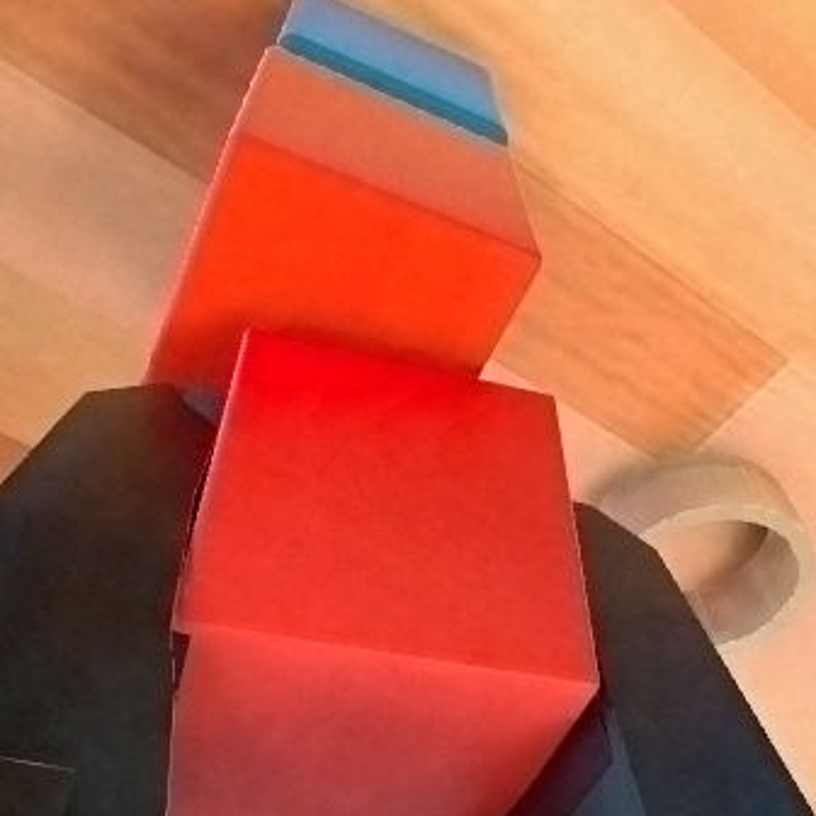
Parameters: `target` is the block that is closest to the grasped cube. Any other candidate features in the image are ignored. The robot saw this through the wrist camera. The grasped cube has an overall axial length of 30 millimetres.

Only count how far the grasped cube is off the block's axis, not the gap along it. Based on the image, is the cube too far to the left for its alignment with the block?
No
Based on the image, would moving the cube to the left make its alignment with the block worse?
No
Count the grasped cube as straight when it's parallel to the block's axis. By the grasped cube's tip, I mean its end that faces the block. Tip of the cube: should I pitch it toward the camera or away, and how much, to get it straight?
Away, 6°
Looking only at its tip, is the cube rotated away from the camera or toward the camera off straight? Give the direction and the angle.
Toward the camera, 6°
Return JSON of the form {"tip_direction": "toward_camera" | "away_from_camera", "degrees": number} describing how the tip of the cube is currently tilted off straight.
{"tip_direction": "toward_camera", "degrees": 6}
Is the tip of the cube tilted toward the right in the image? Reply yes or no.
yes
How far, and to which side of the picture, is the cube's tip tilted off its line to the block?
2° to the right
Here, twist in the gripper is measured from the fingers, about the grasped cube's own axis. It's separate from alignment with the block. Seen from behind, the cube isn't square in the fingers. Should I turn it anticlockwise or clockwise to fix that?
clockwise
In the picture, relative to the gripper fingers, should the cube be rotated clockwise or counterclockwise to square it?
It should be rotated clockwise.
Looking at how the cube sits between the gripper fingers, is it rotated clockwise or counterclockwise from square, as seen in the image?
Counterclockwise
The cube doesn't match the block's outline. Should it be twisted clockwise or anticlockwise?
clockwise
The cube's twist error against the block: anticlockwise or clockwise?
The twist error is anticlockwise.
